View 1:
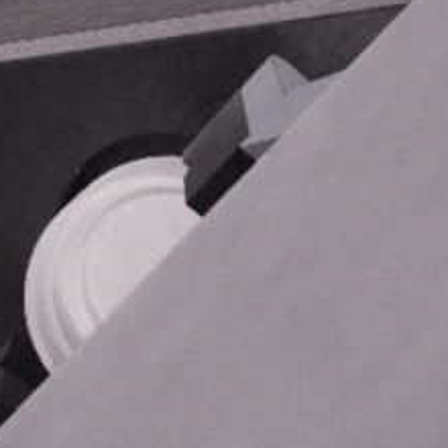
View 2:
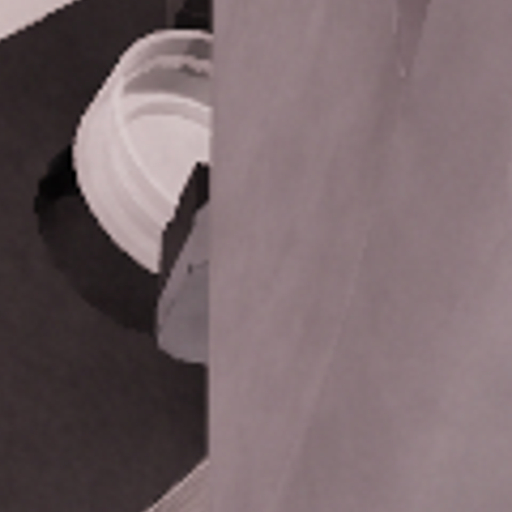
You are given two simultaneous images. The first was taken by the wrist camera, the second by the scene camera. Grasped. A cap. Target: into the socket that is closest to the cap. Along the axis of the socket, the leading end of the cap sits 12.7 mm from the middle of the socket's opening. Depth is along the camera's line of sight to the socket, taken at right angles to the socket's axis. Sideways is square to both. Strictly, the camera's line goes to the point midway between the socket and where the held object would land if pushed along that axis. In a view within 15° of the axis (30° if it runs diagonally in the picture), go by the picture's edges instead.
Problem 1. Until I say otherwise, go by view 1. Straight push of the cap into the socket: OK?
No. Shift the cap 2.2 mm left and 1.7 mm to the far side. Then push it straight in.
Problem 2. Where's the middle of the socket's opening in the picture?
(167, 248)
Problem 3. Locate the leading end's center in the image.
(174, 276)
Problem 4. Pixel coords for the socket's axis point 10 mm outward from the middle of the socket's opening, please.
(156, 274)
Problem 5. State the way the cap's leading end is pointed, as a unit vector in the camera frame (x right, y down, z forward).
[0.16, -0.34, 0.93]
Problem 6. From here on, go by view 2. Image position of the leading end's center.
(181, 190)
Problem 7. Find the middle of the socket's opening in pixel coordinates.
(145, 235)
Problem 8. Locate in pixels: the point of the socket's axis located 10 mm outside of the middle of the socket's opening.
(181, 192)
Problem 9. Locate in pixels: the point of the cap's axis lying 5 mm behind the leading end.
(201, 167)
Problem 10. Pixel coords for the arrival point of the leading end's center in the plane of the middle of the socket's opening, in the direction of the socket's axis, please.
(135, 245)
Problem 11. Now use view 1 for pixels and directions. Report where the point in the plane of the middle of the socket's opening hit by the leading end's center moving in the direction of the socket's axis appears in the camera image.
(187, 244)
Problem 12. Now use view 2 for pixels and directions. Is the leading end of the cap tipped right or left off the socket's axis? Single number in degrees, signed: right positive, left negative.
-1
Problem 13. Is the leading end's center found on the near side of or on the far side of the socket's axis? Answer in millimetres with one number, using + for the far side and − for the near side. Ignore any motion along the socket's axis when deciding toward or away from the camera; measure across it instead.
-2.7
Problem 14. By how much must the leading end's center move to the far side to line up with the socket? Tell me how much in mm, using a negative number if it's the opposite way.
2.7
